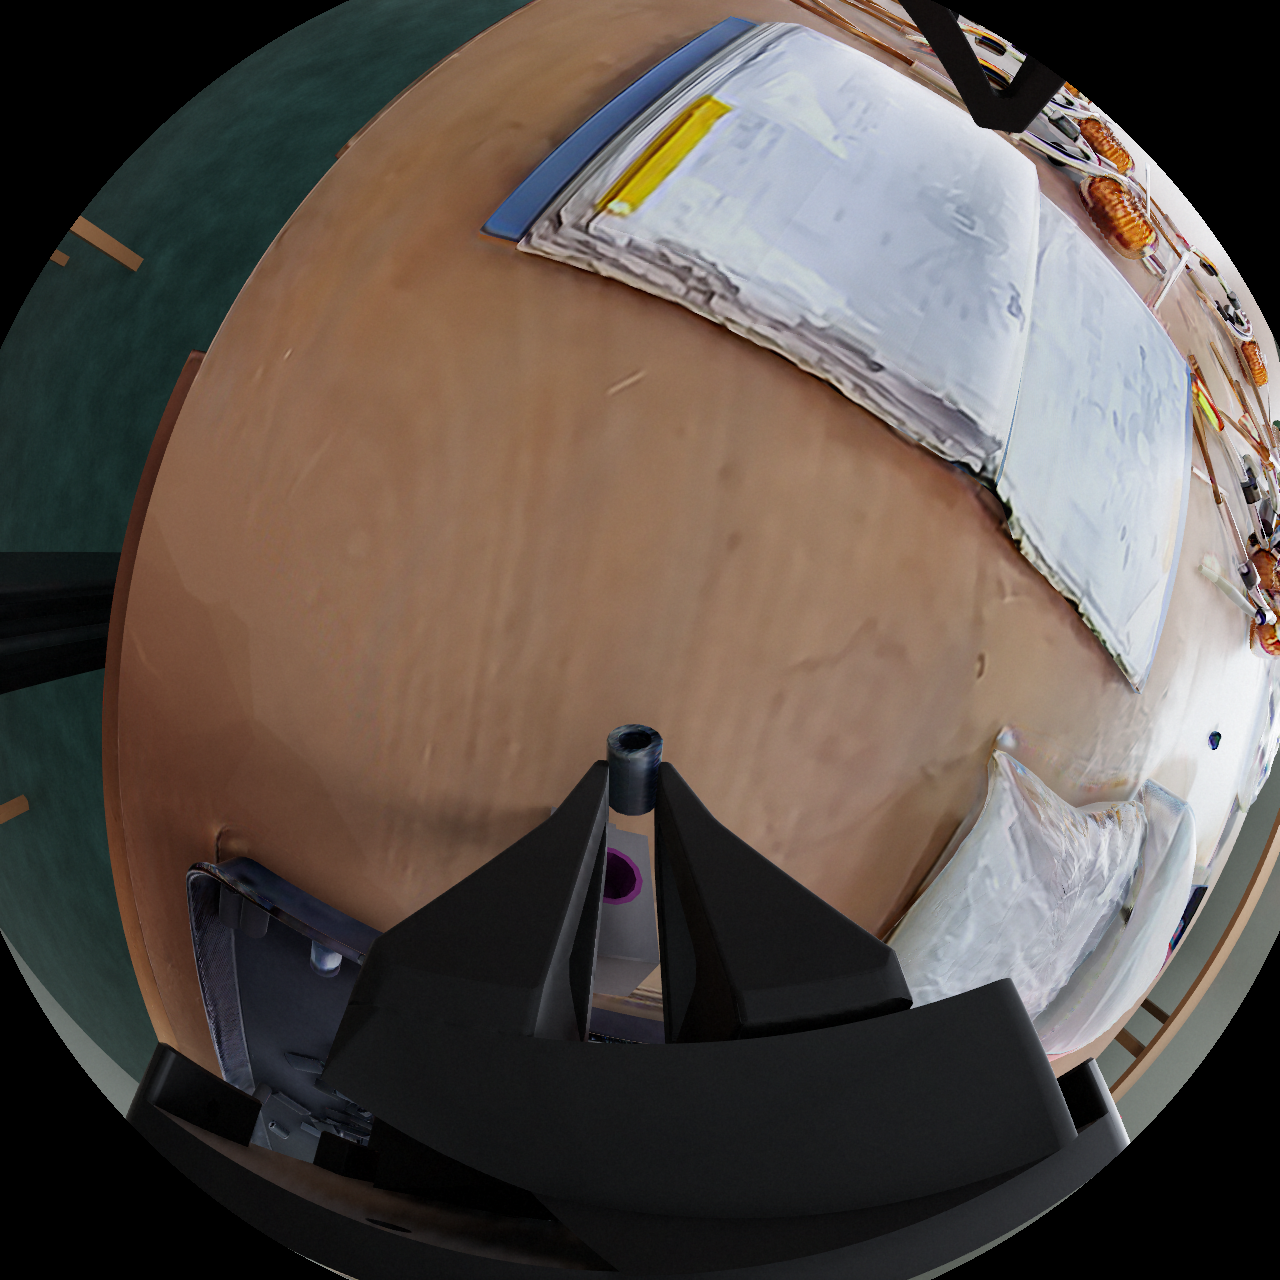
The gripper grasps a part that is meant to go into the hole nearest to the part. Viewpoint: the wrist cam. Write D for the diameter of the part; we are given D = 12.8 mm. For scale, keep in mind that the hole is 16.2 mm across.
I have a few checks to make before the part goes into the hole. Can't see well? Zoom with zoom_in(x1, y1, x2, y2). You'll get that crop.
zoom_in(500, 710, 740, 950)
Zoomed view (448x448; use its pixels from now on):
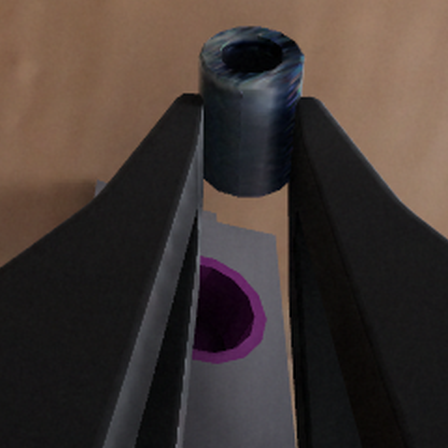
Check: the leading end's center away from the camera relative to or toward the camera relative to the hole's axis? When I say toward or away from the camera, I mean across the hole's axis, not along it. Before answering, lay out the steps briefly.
Leading end at [246, 166], hole at [201, 306]
Gap along the axis ≈ 22.9 mm
Pushed straight in, it lands at [191, 270]
Its miss has a component of 26.6 px away from the camera
Scale that way ≈ 4.97 px/mm
Offset = 26.6 / 4.97 = 5.4 mm
Final answer: Away
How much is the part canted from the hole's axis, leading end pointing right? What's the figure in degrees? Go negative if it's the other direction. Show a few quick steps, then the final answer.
Leading end at [246, 166]
10 mm back along its center line: [249, 108]
If it were straight, that would be at [275, 112]
The difference has a component of 24.2 px left
At about 7.96 px/mm, that's 24.2 / 7.96 = 3.0 mm
Its tail end leans asin(3.0 / 10) = 17° that way, so its leading end points right
Final answer: 17
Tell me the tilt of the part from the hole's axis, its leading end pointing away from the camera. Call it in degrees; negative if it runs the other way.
7
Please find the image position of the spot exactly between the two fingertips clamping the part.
[247, 132]
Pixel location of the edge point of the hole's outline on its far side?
[220, 271]
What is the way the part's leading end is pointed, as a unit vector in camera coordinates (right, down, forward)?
[-0.04, 0.91, 0.41]
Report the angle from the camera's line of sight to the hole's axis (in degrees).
42°
